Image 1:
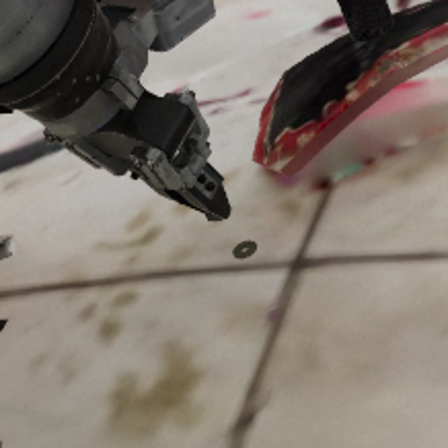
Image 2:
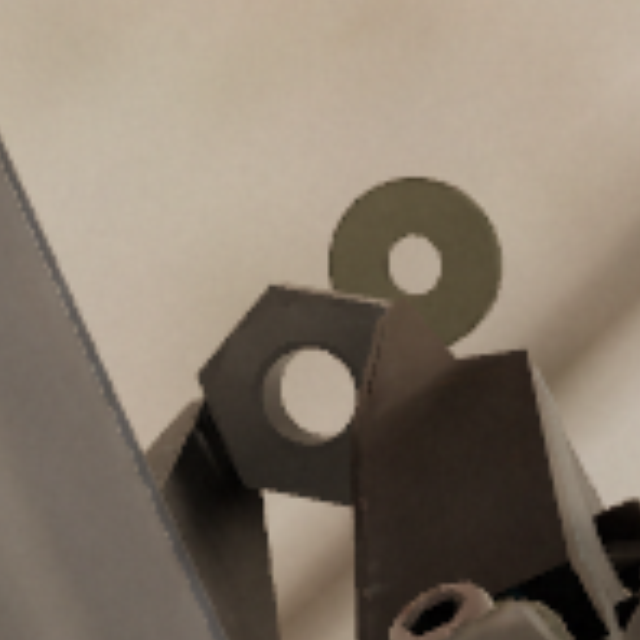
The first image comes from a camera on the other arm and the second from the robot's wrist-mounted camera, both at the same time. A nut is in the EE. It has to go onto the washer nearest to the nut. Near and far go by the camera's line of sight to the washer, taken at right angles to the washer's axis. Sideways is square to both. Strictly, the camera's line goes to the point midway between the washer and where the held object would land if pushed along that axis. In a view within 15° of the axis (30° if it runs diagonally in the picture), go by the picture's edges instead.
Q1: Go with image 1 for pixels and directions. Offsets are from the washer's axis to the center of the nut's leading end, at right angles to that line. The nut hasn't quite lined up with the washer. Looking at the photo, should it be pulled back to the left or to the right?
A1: It should be pulled back to the right.
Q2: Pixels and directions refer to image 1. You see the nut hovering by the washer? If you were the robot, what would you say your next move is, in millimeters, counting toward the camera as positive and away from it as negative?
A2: -4 mm
